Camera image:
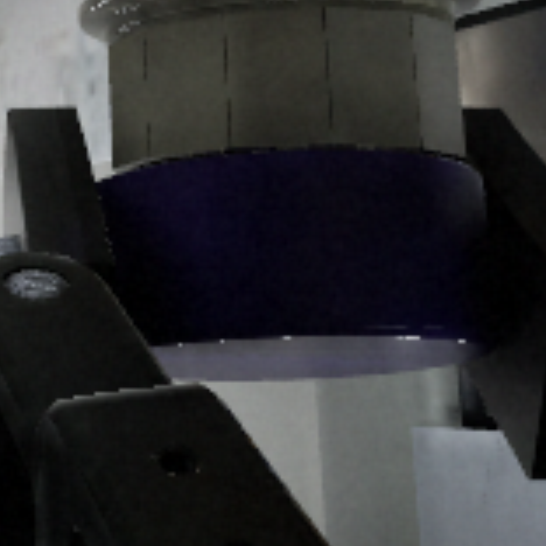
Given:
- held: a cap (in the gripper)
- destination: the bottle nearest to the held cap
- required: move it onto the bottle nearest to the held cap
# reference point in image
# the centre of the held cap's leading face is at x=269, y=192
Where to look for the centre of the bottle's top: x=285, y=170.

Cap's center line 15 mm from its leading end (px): x=281, y=342
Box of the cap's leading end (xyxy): [69, 143, 482, 230]
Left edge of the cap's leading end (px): x=68, y=201
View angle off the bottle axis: 83°
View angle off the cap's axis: 78°
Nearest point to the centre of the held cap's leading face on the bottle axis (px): x=287, y=192
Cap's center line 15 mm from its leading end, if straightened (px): x=278, y=343
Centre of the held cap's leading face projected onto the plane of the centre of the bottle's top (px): x=267, y=170
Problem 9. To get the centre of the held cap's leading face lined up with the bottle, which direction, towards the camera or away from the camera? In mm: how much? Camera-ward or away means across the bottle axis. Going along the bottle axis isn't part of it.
Unclear from this view: probably between 7.0 mm towards and 6.0 mm away. I'd look again from closer, or from another side.
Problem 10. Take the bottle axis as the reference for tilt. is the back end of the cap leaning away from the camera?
no
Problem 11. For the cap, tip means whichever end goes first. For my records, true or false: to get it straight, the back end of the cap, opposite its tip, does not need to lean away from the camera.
False
